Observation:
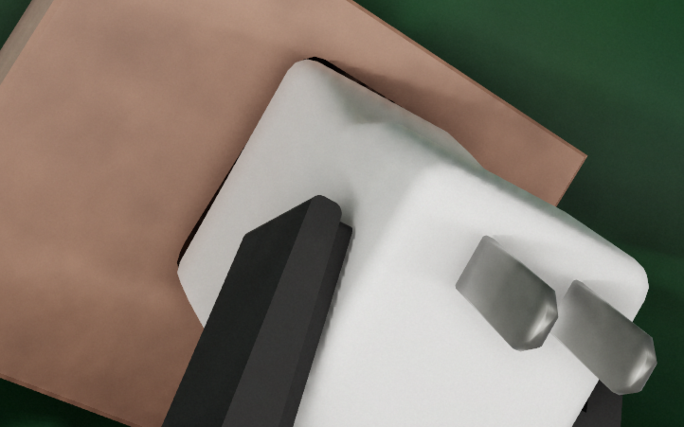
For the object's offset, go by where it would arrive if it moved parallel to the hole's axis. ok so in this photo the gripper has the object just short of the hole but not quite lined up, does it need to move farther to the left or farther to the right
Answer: farther to the right

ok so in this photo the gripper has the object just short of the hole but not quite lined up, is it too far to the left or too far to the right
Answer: too far to the left

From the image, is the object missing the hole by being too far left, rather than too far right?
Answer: Yes

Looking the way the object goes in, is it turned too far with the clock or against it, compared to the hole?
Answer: Against it

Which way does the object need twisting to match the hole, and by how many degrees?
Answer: Clockwise, 3.0°

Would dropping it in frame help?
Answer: Yes

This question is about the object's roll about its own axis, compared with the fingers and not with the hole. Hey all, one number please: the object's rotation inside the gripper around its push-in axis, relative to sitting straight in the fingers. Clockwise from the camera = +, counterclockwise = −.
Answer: -2.0°

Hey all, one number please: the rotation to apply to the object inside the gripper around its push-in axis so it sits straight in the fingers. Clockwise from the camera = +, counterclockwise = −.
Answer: 2.0°

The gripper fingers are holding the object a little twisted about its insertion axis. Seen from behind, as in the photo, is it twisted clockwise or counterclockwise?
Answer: Counterclockwise
